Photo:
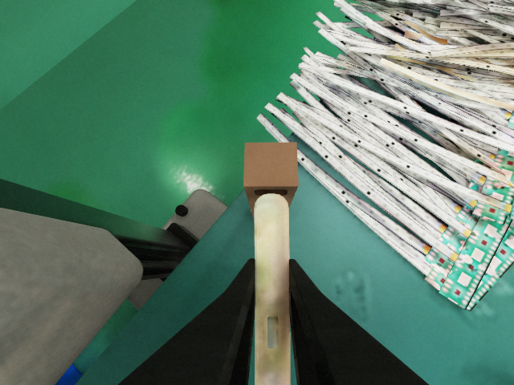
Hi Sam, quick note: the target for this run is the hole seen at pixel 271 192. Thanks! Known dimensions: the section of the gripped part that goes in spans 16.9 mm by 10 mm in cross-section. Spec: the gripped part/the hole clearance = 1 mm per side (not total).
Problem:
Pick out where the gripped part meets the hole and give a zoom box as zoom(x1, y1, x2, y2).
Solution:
zoom(160, 110, 410, 360)
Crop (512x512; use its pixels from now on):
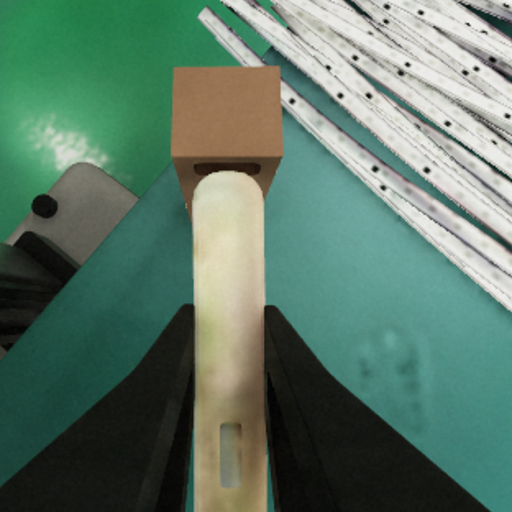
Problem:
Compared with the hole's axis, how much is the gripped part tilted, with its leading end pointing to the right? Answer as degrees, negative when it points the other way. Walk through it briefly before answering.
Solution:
Leading end at [227, 171]
50 mm back along its center line: [228, 381]
If it were straight, that would be at [229, 398]
The difference has a component of 0.1 px to the left
At about 4.47 px/mm, that's 0.1 / 4.47 = 0.0 mm
Its rear end leans asin(0.0 / 50) = 0° that way
Final answer: 0
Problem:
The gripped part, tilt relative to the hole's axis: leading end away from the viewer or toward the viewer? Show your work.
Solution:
If it were straight, the gripped part would be seen about 73° from end-on
It's seen about 88° from end-on
Its rear end leans 88 - 73 = 15° away from the viewer, so its leading end points toward the viewer
Final answer: toward
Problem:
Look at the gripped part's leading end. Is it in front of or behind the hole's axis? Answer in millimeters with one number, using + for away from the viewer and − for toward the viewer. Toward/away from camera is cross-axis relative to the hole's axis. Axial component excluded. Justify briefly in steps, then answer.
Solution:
Leading end at [227, 171], hole at [227, 169]
Gap along the axis ≈ 6.4 mm
Pushed straight in, it lands at [227, 146]
Its miss has a component of 22.4 px toward the viewer
Scale that way ≈ 1.2 px/mm
Offset = 22.4 / 1.2 = 18.7 mm
Final answer: -18.7
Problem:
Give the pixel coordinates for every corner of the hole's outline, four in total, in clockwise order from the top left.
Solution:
[193, 162], [262, 162], [258, 175], [195, 175]
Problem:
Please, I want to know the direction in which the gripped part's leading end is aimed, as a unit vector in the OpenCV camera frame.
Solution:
[0.00, -1.00, 0.05]
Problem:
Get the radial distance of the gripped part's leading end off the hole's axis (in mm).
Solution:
18.6 mm
